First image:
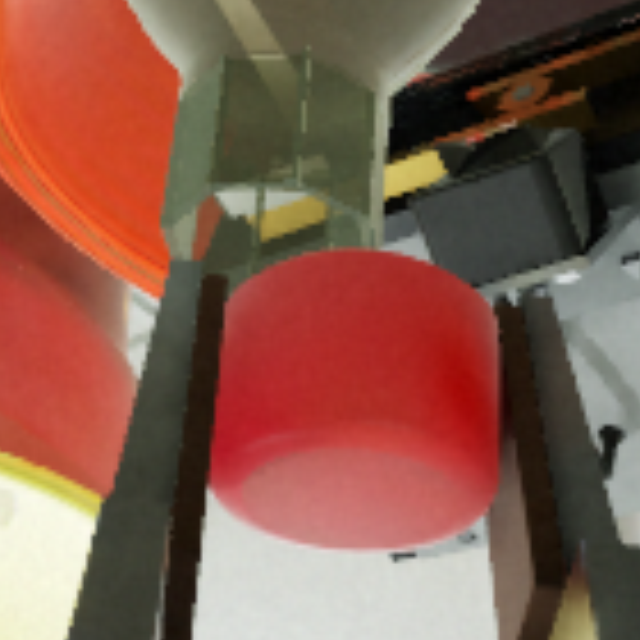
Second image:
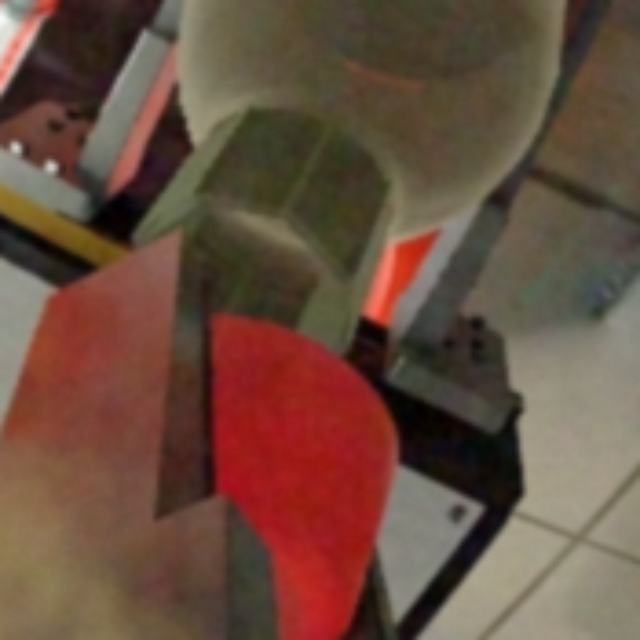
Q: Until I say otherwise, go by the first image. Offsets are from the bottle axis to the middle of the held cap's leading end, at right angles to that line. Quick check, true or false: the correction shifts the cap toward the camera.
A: True

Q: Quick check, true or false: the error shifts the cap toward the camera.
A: False

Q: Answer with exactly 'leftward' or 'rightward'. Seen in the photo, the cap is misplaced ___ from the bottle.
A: rightward

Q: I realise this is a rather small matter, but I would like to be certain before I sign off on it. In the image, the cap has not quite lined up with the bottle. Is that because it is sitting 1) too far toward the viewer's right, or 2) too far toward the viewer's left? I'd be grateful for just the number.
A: 1

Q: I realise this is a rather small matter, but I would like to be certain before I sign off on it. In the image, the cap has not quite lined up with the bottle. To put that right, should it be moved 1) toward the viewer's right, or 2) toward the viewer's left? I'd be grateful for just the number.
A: 2
